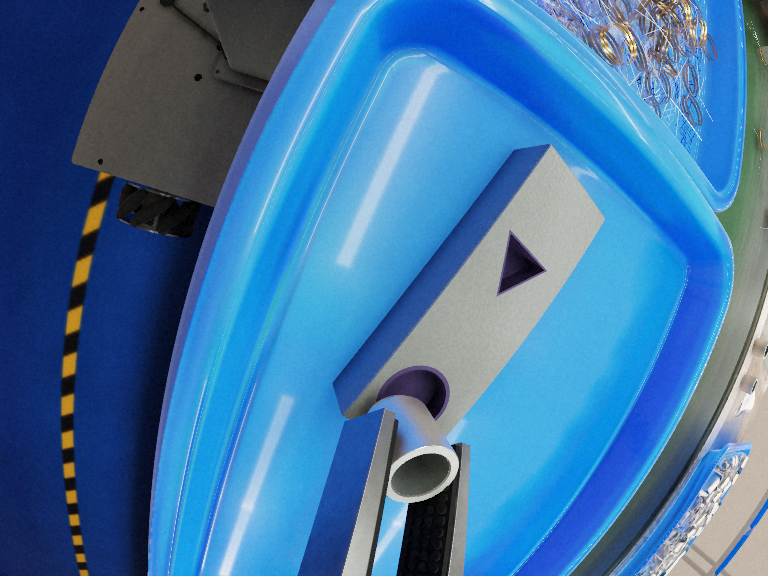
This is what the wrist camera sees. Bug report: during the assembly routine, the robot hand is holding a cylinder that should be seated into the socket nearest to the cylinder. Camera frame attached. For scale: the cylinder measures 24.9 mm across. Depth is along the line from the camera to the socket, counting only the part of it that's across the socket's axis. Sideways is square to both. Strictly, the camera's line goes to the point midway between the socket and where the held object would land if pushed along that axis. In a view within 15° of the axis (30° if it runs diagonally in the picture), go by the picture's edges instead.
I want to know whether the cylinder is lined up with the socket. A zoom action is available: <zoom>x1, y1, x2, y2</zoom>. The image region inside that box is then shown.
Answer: <zoom>300, 270, 530, 500</zoom>
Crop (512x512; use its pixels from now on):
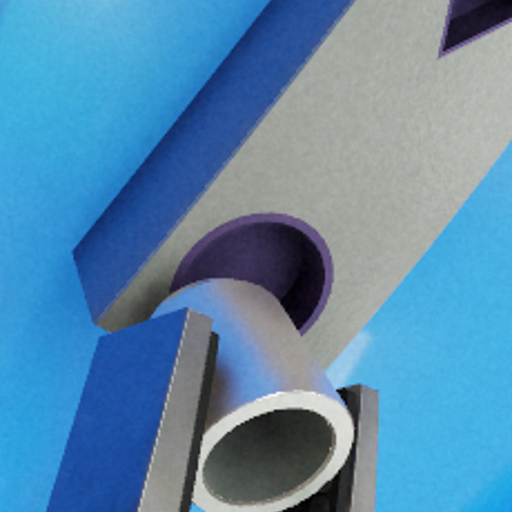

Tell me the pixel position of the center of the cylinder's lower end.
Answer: [207, 330]

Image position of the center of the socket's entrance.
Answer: [253, 291]

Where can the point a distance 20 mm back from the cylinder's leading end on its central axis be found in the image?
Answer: [245, 408]

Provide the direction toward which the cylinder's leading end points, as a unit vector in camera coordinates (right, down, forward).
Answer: [-0.25, -0.29, 0.92]

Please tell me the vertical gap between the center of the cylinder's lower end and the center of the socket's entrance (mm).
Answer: 4 mm

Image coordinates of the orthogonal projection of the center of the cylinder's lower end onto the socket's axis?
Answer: [261, 302]

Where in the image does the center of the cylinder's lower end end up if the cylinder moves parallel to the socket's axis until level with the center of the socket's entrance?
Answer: [201, 318]

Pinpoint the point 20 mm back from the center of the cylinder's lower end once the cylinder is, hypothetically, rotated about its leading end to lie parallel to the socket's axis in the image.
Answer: [246, 401]

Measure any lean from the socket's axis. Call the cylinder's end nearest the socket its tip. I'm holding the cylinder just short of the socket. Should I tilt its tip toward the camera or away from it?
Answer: Away from the camera.

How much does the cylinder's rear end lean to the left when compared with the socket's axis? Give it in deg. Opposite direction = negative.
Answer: 2

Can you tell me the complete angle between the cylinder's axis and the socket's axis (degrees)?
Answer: 4 deg
